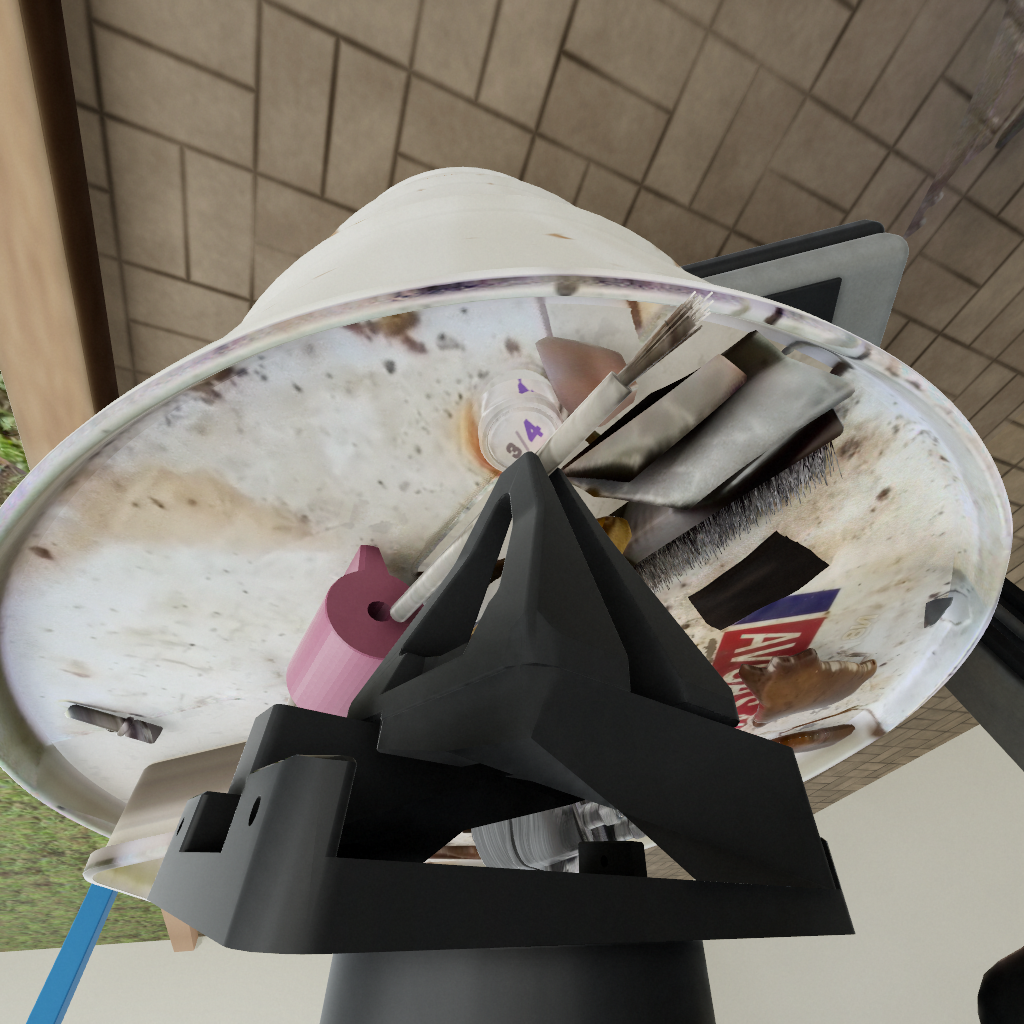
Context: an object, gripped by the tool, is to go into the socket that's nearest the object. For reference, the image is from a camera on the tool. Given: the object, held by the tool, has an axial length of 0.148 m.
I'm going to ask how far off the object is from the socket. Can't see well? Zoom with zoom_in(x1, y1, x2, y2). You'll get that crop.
zoom_in(350, 570, 450, 670)
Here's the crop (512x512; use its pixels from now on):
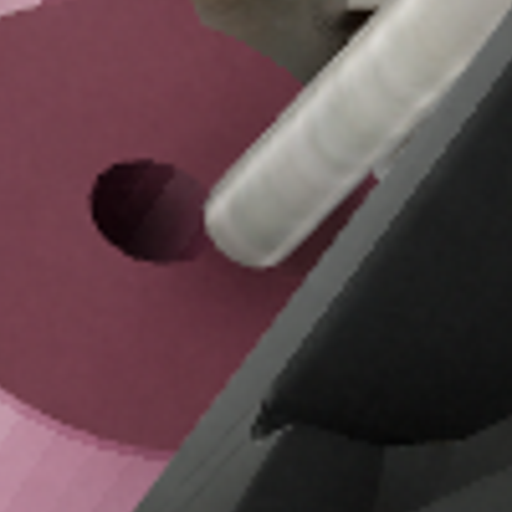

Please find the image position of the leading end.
[240, 231]

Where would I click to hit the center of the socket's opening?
[154, 211]

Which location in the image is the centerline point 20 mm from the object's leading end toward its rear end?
[383, 92]

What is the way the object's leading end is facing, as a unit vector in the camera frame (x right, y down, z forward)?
[-0.63, 0.61, 0.48]

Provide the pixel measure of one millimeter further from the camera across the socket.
10.4

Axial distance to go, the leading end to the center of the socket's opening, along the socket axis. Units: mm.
1 mm

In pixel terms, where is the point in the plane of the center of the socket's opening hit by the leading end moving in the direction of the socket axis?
[237, 236]

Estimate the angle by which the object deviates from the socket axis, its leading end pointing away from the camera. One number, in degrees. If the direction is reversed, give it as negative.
1

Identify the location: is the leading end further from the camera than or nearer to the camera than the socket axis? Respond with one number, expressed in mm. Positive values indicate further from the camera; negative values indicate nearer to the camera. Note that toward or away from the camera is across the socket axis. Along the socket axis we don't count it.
2

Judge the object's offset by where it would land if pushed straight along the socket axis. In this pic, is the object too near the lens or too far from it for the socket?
Too far

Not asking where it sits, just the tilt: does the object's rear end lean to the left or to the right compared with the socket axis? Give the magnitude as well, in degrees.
8 degrees right

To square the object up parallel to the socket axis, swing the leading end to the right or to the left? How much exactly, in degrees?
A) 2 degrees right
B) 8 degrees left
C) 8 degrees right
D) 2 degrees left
C

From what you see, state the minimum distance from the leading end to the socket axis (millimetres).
7
